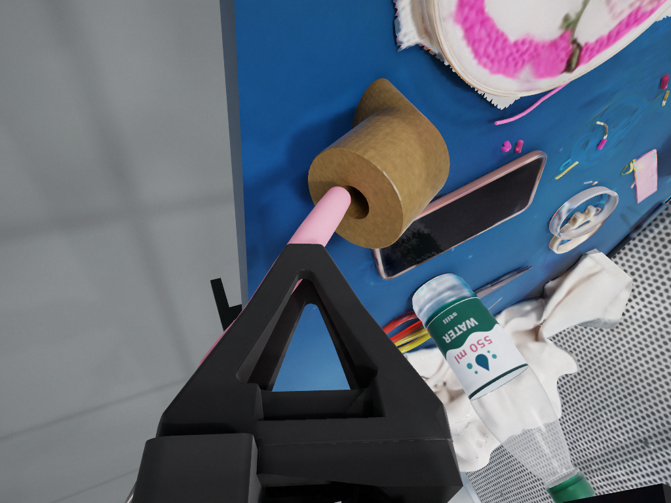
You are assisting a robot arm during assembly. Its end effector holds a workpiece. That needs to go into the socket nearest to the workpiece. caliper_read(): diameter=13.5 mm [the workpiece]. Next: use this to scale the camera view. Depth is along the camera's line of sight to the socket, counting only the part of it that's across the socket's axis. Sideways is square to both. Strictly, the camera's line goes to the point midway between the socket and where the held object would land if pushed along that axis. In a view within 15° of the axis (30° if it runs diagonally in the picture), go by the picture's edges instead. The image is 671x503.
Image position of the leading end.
[340, 195]

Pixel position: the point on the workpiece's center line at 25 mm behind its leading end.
[316, 230]

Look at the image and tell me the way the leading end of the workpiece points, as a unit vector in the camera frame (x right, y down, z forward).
[0.42, -0.68, 0.60]

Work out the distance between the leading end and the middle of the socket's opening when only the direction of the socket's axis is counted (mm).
3.2 mm

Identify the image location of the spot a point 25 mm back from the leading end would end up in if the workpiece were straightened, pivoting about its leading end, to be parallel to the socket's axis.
[306, 225]

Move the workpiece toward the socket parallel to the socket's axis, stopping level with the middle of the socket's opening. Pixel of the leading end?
[344, 192]

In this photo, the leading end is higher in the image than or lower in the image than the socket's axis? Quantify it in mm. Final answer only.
Higher, 6.2 mm

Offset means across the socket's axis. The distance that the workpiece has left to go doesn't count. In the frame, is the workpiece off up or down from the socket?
up

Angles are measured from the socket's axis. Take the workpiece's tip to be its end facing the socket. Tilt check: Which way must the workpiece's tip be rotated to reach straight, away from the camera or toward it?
The tip must be rotated 5° toward the camera.

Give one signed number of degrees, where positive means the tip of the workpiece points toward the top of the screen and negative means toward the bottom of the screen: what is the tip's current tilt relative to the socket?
10

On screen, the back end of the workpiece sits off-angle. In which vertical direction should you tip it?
Up
